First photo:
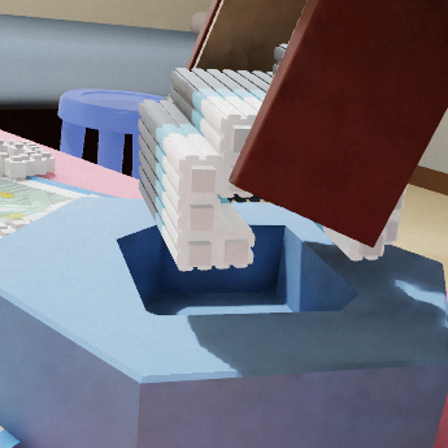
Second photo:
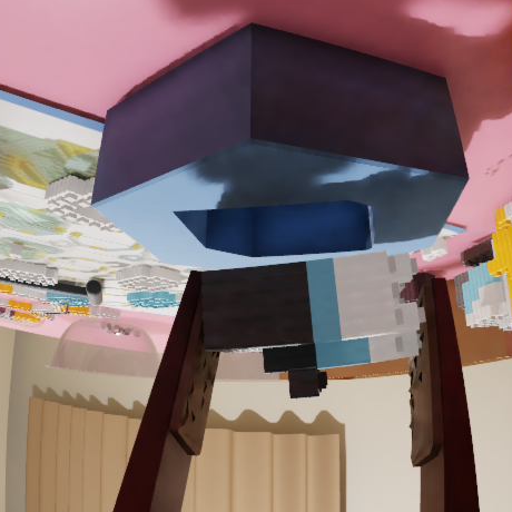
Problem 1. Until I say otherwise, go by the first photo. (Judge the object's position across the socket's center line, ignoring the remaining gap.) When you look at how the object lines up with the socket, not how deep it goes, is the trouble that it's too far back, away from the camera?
No
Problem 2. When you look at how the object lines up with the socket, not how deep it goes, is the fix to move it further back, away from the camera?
Yes
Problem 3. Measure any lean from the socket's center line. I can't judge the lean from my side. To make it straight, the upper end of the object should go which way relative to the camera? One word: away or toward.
away
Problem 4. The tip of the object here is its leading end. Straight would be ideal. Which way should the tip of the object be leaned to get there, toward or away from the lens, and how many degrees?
Toward the lens, 4°
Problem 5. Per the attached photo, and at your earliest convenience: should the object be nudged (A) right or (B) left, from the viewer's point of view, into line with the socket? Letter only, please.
B
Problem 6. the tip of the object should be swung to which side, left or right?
left
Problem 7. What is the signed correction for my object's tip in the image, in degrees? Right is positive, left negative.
-2°
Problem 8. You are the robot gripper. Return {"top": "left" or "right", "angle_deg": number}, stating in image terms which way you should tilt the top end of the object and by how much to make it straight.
{"top": "right", "angle_deg": 2}
